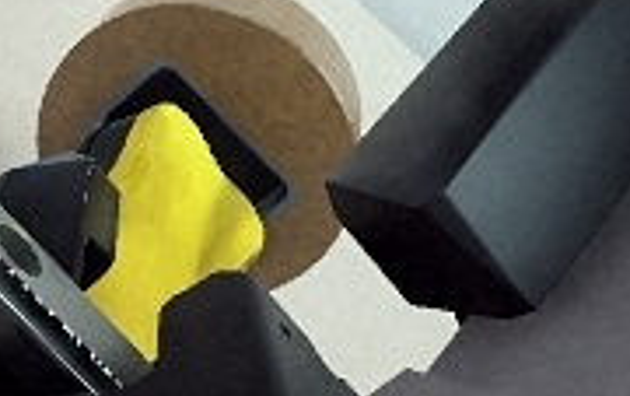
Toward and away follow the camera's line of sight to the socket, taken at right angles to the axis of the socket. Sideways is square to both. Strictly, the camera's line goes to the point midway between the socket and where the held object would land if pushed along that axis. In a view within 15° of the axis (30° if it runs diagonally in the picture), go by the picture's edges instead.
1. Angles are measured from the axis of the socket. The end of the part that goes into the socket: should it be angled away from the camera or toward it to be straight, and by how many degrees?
Away from the camera, 17.9°
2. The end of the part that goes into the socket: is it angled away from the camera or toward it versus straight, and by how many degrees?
Toward the camera, 17.9°
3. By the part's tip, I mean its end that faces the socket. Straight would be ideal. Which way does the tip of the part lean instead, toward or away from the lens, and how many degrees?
Toward the lens, 17.9°
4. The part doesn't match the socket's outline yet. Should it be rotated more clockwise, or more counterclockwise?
It should be rotated more counterclockwise.
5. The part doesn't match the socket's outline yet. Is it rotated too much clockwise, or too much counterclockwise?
It's rotated too much clockwise.
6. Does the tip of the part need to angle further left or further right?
Further left
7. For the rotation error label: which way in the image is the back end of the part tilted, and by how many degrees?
Left, 6.7°
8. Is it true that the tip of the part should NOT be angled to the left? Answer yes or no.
no
